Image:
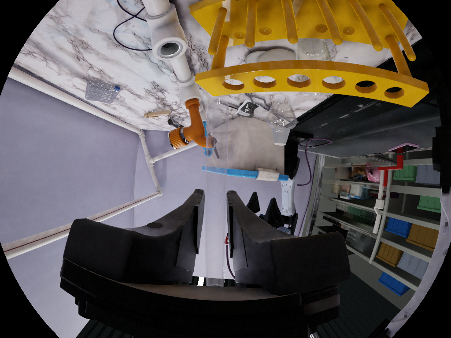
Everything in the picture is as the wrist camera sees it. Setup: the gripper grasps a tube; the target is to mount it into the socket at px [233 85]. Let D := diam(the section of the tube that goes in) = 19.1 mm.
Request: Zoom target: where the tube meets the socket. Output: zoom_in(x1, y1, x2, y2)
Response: zoom_in(190, 60, 290, 160)
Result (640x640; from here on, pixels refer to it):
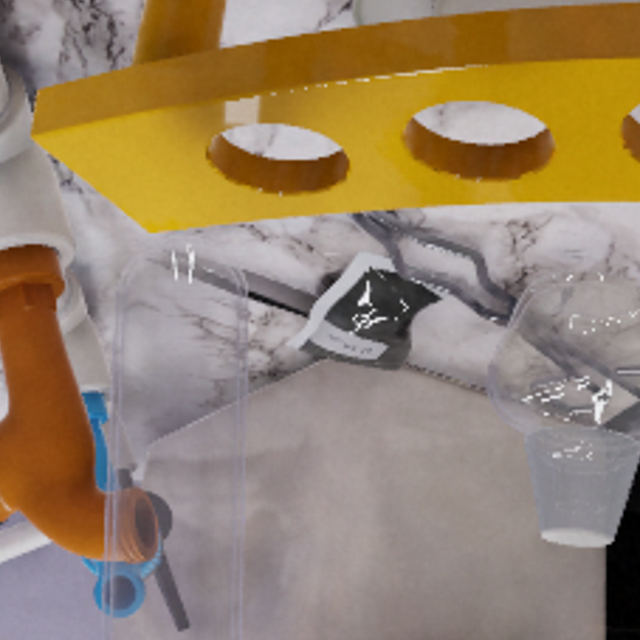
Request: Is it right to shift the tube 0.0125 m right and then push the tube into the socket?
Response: Not yet. Tilt the tube's back end 5° left, pivoting on its leading end. Then make that move, and push it straight in.
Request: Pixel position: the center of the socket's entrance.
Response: x=278, y=161
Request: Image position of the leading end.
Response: x=184, y=241
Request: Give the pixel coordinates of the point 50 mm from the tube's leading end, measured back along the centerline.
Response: x=173, y=564
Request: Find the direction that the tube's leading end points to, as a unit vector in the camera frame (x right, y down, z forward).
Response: [0.02, -1.00, 0.01]
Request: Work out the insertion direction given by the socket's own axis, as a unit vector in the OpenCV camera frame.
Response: [0.12, -0.99, 0.01]
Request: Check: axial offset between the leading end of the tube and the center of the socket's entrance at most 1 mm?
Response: no
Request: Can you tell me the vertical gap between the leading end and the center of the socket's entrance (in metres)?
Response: 0.0166 m
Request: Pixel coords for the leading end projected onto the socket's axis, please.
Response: x=267, y=252
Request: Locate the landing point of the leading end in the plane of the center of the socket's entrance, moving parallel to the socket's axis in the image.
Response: x=198, y=150
